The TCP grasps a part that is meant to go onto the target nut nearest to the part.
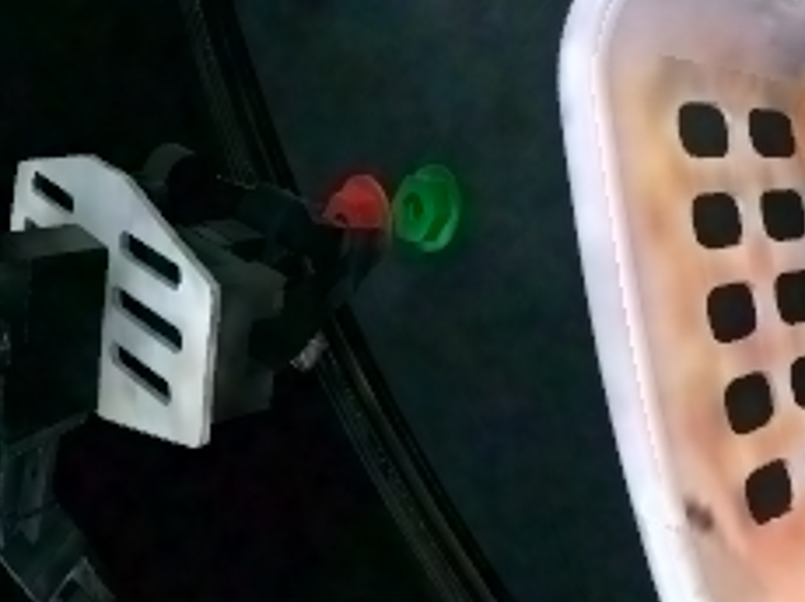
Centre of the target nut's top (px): [411, 209]
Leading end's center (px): [367, 220]
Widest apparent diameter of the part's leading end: 93 px
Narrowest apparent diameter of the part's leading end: 52 px
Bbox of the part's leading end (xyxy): [341, 173, 394, 266]
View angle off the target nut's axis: 45°
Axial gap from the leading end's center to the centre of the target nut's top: 26.5 mm
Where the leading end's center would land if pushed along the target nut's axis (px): [413, 216]
